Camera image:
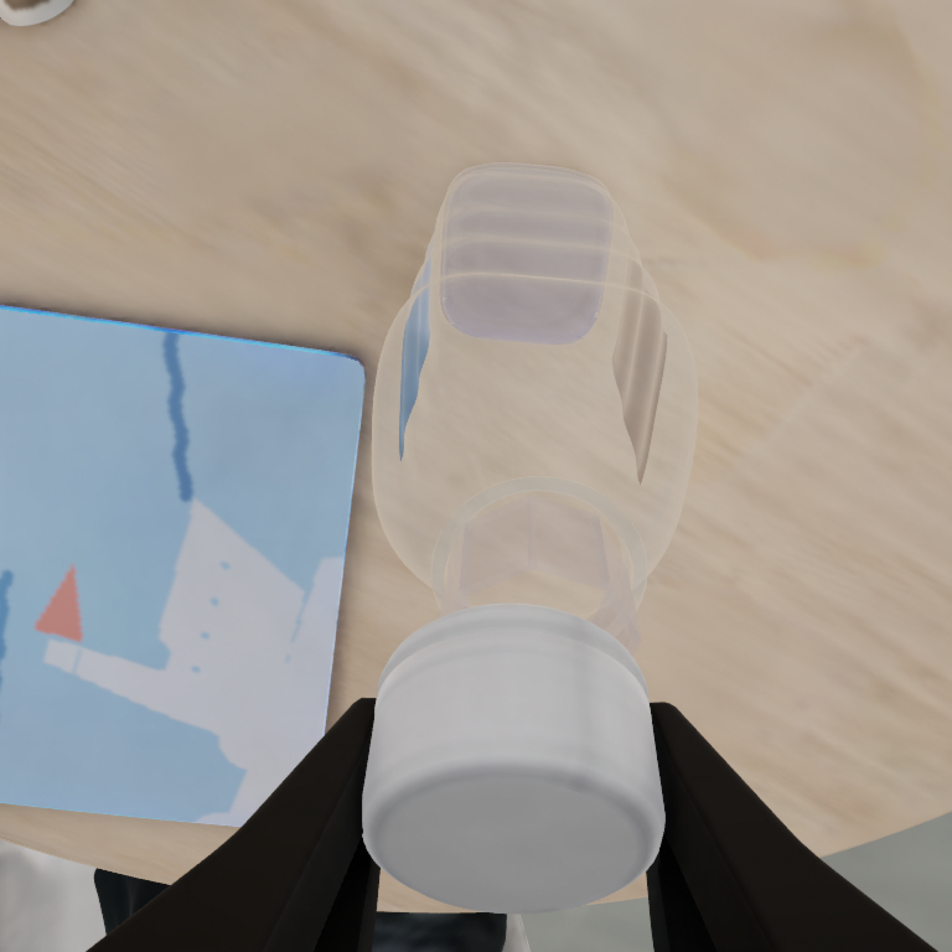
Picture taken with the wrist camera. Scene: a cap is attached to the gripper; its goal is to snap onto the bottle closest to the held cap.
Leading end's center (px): [512, 683]
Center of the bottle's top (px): [538, 645]
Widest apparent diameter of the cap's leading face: 254 px
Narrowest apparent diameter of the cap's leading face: 161 px
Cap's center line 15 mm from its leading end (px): [511, 792]
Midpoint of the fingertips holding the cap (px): [513, 738]
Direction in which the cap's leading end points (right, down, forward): [0.04, -0.63, 0.78]
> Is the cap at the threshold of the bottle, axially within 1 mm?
No
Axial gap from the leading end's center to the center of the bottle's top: 9.3 mm
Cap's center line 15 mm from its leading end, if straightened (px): [512, 776]
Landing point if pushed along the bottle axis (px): [512, 635]
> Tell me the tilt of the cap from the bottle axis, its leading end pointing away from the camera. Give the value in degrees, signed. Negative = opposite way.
-11
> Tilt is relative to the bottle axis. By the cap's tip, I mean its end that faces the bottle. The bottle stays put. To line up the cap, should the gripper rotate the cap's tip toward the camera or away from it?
Rotate the tip 11° away from the camera.
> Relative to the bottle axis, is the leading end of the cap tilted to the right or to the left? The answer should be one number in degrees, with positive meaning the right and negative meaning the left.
1
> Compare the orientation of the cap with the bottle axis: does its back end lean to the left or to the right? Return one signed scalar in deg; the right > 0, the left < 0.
-1
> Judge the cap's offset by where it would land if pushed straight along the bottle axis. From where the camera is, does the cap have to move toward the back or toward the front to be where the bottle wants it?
back
